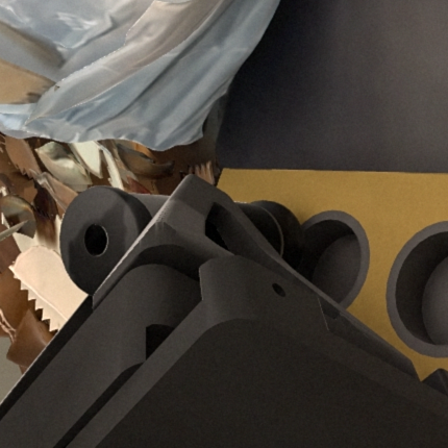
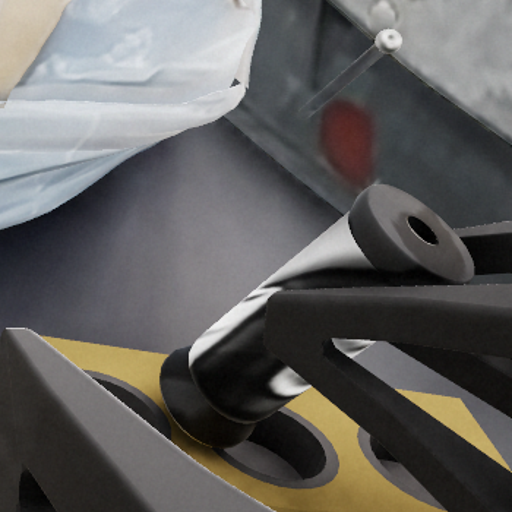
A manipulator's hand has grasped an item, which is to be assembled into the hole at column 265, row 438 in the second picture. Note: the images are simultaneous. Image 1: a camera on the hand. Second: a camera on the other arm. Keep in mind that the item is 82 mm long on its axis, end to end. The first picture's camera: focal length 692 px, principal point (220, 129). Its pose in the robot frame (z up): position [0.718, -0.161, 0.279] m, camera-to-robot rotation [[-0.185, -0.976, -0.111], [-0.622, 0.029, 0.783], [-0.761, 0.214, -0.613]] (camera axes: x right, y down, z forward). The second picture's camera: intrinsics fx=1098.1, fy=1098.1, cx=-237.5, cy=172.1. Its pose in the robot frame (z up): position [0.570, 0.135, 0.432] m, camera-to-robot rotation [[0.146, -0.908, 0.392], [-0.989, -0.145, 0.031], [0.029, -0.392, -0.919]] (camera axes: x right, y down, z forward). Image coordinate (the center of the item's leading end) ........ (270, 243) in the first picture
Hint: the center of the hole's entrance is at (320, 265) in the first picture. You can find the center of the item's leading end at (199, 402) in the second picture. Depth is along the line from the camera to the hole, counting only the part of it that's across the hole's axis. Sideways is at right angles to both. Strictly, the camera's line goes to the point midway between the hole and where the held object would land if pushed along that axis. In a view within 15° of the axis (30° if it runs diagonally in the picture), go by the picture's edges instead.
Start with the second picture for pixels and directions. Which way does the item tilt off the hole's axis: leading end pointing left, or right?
Left
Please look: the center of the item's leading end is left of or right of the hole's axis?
Left
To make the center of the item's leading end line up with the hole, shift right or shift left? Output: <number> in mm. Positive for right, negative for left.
18.5
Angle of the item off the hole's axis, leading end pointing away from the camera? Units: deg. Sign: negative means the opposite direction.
9
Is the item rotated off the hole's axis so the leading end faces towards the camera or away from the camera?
Away
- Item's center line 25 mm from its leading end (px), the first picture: (228, 243)
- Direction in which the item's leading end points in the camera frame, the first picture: [0.58, 0.14, 0.80]
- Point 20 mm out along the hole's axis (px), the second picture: (289, 381)
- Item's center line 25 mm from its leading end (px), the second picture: (259, 357)
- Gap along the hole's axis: 6.5 mm
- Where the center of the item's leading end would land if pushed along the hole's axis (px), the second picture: (192, 420)
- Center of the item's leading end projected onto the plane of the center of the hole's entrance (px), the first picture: (282, 250)
